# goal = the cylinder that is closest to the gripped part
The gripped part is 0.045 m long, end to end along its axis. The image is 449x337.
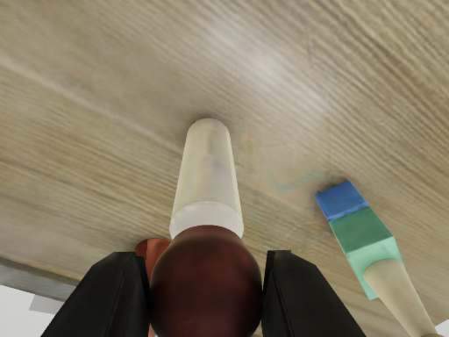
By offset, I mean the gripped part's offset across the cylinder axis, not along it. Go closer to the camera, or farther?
Farther.

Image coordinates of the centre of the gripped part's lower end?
[207, 253]

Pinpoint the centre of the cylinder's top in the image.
[206, 232]

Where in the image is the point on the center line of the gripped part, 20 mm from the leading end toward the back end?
[206, 313]

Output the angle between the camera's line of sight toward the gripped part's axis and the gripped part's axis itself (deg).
49 deg

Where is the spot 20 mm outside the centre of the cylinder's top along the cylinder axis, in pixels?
[205, 276]

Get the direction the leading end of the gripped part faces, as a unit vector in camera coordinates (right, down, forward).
[-0.04, -0.52, 0.85]

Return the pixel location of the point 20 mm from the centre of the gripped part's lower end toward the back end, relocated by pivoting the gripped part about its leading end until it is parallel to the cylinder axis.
[206, 312]

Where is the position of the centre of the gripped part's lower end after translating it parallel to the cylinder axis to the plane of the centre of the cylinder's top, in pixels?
[207, 219]

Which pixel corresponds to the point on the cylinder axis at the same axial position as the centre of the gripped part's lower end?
[206, 266]
